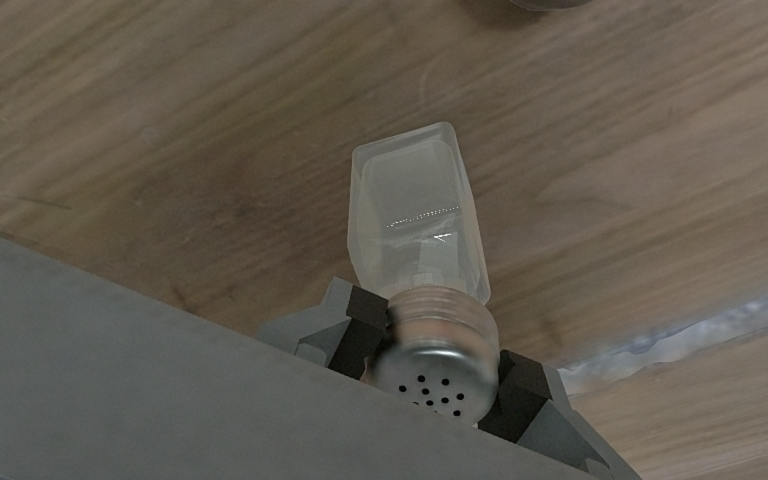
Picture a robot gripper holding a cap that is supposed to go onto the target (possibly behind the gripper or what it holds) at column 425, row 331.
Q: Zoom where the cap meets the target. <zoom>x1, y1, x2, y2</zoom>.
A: <zoom>330, 260, 550, 480</zoom>
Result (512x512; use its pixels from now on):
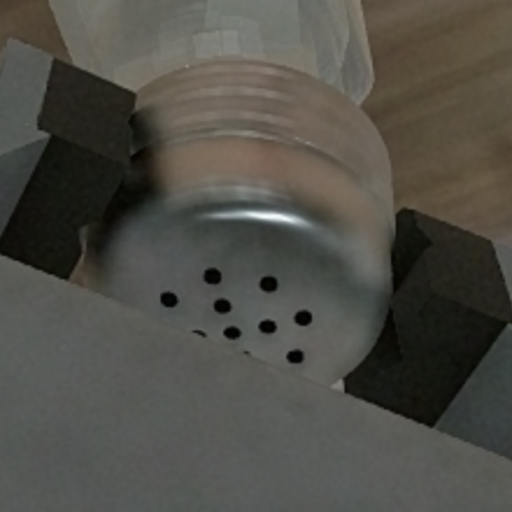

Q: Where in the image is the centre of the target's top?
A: (221, 166)

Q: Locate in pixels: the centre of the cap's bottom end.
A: (241, 179)

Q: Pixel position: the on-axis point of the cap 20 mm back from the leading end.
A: (233, 313)

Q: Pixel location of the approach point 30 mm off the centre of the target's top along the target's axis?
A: (236, 376)

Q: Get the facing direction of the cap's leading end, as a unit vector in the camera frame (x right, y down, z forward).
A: [0.11, -0.52, 0.85]

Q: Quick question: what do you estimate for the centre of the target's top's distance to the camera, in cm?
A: 15.6 cm

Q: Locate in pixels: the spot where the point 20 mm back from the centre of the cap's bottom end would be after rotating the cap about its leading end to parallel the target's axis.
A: (253, 314)

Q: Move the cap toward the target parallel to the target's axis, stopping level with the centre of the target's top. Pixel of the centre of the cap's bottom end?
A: (240, 167)

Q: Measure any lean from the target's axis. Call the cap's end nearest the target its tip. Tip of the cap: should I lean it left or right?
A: Left.

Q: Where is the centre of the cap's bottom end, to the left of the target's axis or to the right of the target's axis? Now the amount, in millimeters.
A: right, 2 mm

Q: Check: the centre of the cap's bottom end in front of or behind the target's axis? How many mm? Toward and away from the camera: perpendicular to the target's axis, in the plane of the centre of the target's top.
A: 0 mm
